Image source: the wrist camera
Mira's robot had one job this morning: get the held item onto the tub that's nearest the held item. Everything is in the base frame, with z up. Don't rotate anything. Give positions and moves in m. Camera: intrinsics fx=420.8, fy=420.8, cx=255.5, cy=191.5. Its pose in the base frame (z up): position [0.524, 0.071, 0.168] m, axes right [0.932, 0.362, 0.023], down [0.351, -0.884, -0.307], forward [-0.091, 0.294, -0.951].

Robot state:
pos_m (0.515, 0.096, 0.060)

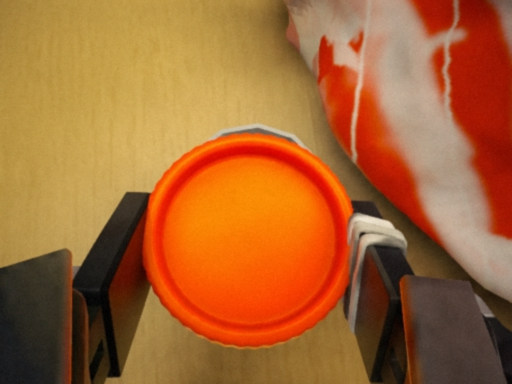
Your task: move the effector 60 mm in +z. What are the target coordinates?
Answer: (0.515, 0.096, 0.120)
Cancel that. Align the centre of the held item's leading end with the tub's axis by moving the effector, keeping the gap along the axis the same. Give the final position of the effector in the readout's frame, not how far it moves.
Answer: (0.510, 0.112, 0.060)
